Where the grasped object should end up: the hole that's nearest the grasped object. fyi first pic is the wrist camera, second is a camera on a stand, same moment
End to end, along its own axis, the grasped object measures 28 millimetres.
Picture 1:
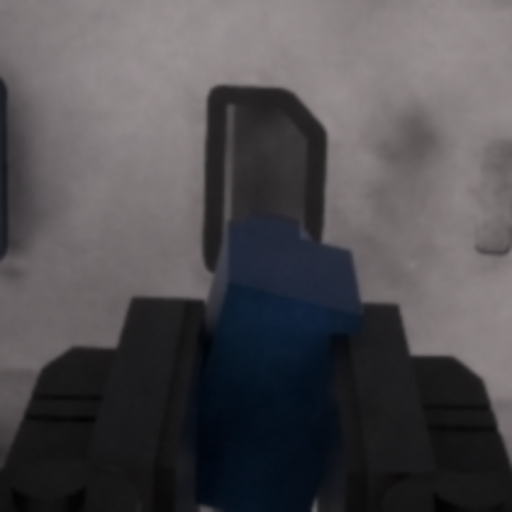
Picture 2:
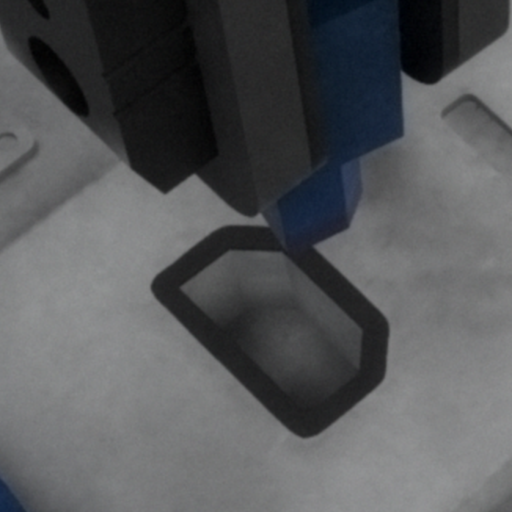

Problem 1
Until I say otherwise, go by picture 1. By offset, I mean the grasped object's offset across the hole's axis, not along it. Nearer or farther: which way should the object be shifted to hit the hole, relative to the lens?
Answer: Nearer
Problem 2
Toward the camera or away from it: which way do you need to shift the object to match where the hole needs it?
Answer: Toward
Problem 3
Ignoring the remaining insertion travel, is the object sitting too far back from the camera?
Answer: Yes.
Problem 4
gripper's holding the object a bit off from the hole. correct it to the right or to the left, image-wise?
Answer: to the left
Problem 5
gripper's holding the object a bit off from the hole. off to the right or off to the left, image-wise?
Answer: to the right
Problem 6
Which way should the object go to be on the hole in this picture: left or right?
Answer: left
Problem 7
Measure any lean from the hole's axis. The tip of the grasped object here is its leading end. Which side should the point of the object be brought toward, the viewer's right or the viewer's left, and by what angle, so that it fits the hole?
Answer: The viewer's right, 4°
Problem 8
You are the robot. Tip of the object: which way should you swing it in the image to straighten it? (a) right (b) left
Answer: a
